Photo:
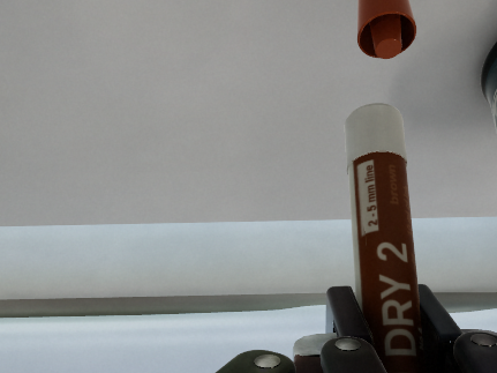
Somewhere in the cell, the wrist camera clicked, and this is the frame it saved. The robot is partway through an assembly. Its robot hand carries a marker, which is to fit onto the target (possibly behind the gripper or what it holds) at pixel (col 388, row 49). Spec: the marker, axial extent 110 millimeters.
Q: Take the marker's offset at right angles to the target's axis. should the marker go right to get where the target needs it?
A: yes

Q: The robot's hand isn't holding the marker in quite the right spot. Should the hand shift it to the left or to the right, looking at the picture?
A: It should shift it to the right.

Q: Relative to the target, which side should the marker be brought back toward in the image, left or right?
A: Right
